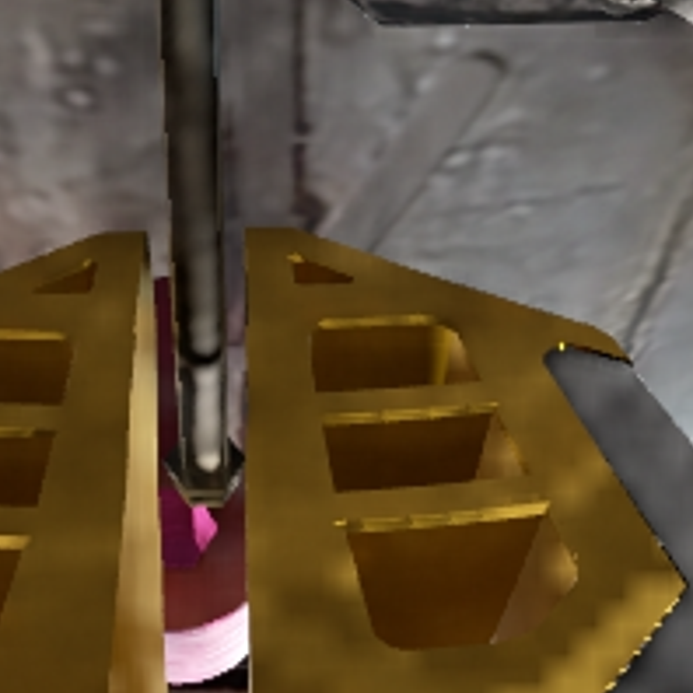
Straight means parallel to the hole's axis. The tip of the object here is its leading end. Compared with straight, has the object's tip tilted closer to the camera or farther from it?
Closer to the camera.

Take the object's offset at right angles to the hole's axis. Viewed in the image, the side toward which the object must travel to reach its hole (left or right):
Left

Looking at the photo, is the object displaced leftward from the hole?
No

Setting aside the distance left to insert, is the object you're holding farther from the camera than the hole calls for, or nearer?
Farther

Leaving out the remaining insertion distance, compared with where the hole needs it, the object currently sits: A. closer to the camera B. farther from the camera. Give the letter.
B

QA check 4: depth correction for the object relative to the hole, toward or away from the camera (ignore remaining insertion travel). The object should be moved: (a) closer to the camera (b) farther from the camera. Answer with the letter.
a
